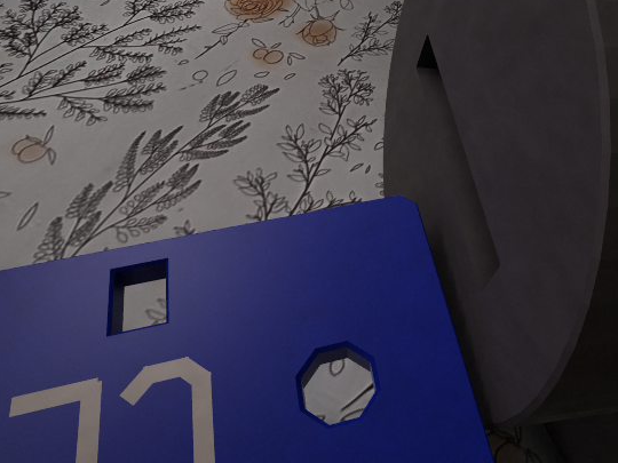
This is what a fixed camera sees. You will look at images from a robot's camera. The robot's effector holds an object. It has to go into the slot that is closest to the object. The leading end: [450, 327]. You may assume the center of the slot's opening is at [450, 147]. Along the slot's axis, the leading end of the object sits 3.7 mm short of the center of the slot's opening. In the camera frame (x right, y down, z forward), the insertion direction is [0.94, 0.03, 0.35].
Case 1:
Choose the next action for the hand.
Tilt the object's tail end 9.7 degrees toward the top of the picture and 9.0 degrees nearer to the camera, pivoting on its leading end. Shift the object 3.49 cm toward the top of the picture and 0.62 cm further from the camera. Then push it straight in.
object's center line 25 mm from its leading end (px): [316, 360]
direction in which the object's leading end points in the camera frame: [0.96, -0.16, 0.22]
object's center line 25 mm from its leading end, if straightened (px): [316, 339]
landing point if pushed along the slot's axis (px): [468, 325]
